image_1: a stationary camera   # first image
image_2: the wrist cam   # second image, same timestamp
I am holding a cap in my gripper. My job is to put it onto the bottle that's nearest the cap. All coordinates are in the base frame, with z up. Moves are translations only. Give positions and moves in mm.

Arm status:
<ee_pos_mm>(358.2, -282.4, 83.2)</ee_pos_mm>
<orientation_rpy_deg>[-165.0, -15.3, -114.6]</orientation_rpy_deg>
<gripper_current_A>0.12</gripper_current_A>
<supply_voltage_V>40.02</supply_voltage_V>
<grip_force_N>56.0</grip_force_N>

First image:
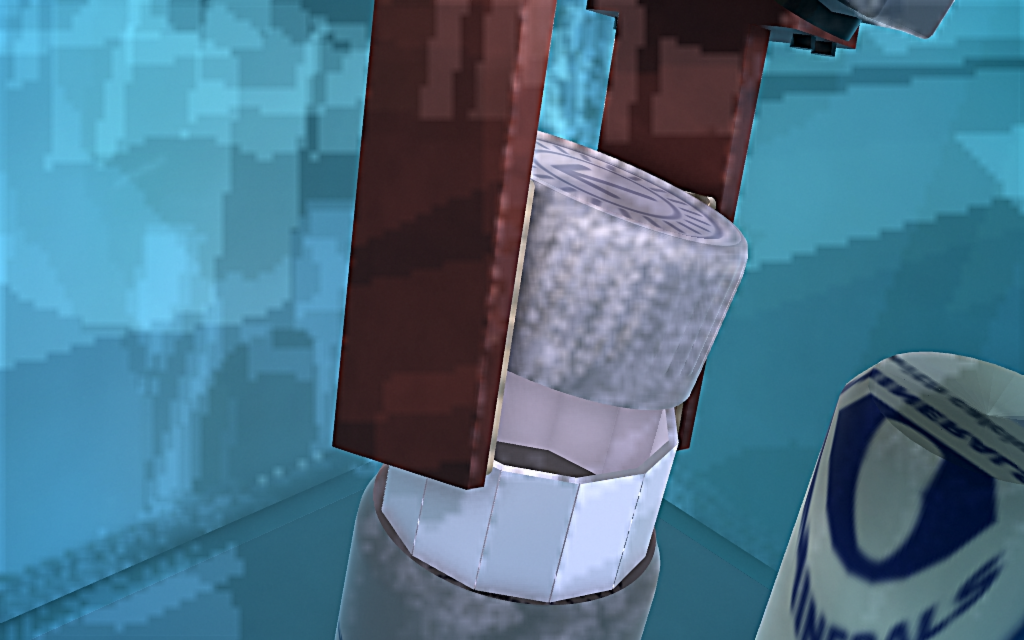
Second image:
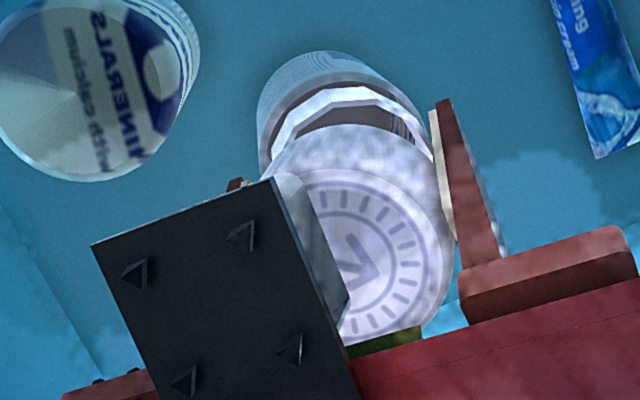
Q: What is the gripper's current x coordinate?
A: 358.2 mm

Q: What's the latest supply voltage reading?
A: 40.02 V

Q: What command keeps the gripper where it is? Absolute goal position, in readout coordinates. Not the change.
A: (358.2, -282.4, 83.2)
